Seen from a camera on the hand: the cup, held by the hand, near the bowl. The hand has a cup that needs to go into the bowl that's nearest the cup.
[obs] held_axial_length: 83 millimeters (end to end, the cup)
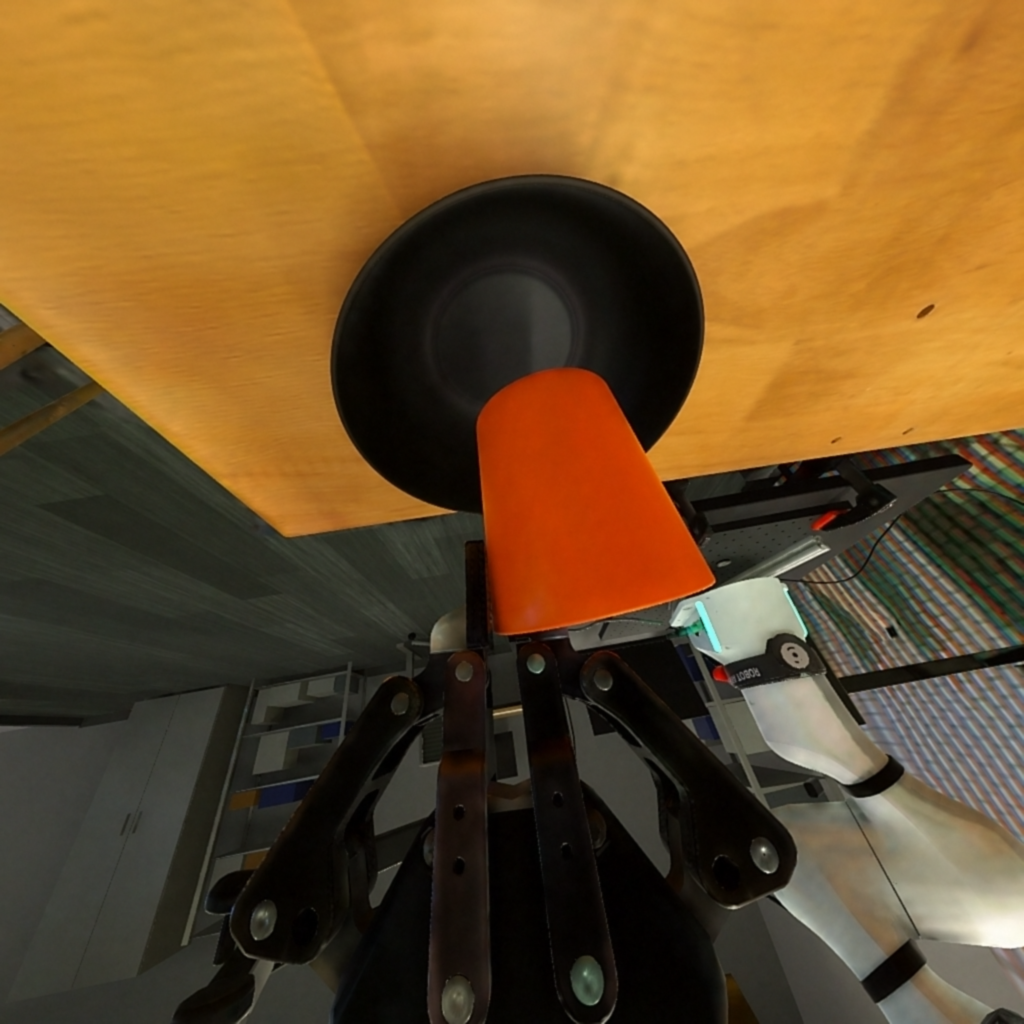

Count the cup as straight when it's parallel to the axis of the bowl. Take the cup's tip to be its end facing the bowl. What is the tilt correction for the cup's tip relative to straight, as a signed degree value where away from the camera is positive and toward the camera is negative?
+20.3°

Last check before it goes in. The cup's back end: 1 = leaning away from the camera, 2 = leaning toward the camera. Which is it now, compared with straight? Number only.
1

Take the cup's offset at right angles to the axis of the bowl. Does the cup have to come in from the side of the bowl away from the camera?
No

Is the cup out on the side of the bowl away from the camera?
No
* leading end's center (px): (539, 409)
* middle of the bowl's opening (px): (524, 417)
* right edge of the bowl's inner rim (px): (697, 360)
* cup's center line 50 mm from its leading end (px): (572, 519)
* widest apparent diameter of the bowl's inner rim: 375 px
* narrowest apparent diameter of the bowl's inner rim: 316 px
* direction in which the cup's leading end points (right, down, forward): [-0.24, -0.94, 0.24]
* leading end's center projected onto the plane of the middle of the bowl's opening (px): (532, 386)
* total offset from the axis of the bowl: 17 mm
